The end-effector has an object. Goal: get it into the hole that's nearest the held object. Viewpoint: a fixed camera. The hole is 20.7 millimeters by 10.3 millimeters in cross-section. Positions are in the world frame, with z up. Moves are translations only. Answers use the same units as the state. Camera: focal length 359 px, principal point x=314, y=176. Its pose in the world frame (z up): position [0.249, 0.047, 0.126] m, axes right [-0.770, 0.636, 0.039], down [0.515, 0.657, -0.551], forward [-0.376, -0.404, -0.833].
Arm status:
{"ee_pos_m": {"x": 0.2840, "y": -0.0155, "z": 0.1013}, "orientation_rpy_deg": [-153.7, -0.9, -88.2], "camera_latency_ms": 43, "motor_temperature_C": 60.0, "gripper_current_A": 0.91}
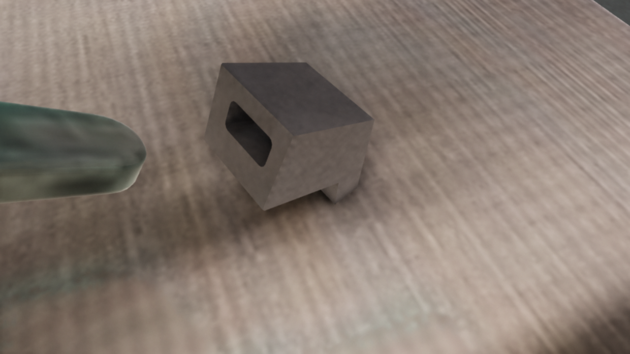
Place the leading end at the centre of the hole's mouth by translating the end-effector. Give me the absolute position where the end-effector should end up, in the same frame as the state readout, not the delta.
{"x": 0.2562, "y": -0.0155, "z": 0.0882}
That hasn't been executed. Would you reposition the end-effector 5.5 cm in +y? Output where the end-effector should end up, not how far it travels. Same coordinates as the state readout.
{"x": 0.2840, "y": 0.0395, "z": 0.1013}
